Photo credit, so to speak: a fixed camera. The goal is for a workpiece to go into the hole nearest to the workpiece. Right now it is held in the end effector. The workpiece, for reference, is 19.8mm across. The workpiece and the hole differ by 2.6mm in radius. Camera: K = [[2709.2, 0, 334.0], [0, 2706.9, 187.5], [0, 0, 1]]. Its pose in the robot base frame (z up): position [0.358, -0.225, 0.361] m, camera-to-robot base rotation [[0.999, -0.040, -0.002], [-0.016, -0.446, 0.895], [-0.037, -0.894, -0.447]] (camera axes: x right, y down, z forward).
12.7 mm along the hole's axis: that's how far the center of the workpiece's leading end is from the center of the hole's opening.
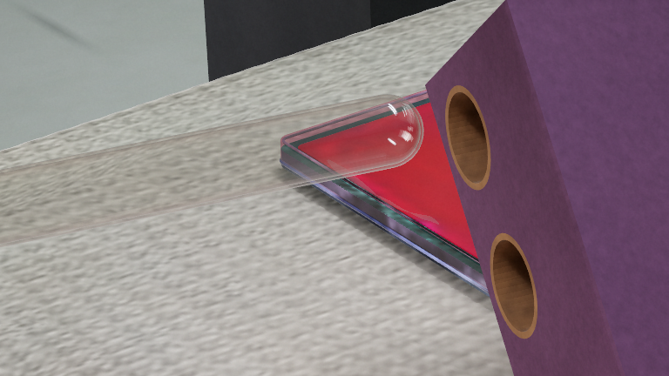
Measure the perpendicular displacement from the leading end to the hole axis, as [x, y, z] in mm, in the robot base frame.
[0.6, -1.5, -6.1]

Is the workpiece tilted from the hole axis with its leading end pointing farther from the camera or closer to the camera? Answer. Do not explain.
closer

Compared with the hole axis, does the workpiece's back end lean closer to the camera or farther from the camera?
farther

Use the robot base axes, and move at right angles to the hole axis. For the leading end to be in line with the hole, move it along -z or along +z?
-z

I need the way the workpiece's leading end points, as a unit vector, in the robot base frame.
[0.96, 0.26, 0.05]

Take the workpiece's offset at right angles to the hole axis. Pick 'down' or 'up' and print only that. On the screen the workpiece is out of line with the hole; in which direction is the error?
up

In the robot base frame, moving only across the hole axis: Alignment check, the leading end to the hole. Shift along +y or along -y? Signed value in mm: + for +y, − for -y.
-1.5

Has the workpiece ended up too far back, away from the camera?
No

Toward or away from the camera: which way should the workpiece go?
Away from the camera

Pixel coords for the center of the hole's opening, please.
(467, 137)

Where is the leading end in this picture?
(421, 124)

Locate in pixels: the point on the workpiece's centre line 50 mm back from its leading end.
(241, 160)

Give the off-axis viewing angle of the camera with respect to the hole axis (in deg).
67.9°

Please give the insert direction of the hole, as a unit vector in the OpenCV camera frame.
[0.92, -0.20, 0.33]

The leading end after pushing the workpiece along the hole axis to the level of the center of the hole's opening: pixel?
(464, 115)
